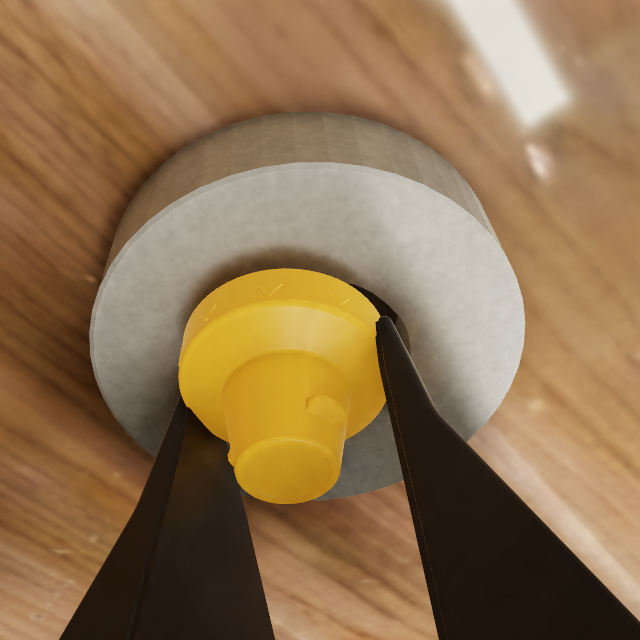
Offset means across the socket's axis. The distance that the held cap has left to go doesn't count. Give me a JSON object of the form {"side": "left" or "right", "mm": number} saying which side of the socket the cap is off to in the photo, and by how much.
{"side": "left", "mm": 5}
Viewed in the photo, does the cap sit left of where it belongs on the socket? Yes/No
Yes
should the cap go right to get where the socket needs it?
yes
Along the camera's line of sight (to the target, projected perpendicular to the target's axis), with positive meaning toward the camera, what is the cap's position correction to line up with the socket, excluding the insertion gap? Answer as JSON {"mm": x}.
{"mm": -10}
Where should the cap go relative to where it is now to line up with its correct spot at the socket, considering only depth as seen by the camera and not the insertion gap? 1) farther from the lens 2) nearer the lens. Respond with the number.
1
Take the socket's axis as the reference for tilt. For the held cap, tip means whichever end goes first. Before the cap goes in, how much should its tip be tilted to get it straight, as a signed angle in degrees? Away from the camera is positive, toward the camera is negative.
+3°
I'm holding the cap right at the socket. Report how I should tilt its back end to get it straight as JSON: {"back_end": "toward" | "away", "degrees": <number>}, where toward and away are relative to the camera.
{"back_end": "toward", "degrees": 3}
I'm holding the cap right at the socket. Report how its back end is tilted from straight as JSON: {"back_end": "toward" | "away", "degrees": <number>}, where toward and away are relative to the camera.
{"back_end": "away", "degrees": 3}
